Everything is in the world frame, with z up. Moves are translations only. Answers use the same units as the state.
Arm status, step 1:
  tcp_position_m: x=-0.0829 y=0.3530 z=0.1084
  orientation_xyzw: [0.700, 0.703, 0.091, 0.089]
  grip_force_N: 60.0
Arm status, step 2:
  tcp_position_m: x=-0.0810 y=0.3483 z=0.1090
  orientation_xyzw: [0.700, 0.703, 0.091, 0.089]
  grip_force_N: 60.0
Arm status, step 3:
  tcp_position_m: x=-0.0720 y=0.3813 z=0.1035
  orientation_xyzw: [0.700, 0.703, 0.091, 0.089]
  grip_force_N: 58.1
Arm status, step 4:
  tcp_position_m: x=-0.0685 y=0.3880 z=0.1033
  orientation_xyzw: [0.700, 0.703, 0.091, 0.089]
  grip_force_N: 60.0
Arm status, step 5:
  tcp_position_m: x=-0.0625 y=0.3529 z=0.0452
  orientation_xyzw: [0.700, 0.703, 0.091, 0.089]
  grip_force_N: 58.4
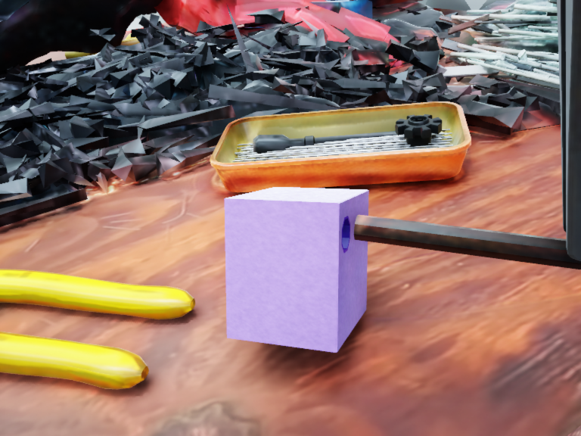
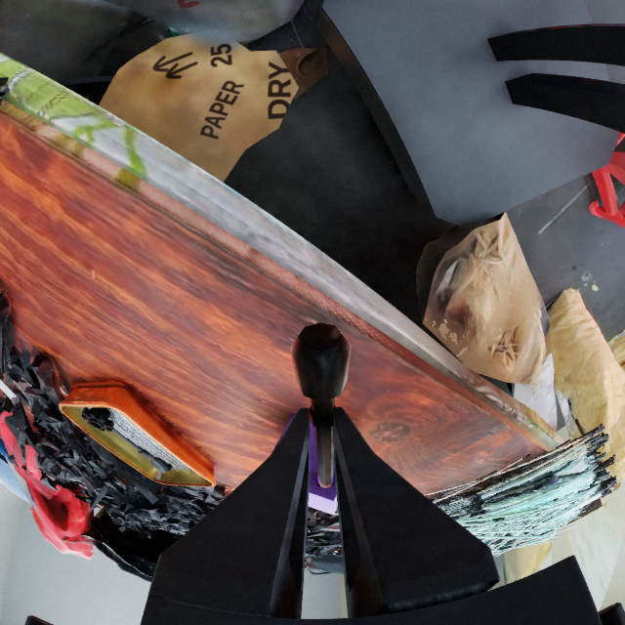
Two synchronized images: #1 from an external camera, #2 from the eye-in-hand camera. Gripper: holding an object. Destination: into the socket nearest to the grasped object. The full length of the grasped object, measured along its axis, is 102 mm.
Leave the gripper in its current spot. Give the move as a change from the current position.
x=0.0000 y=0.0000 z=0.0000
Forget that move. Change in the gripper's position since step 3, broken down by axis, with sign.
x=0.0095 y=-0.0284 z=-0.0583
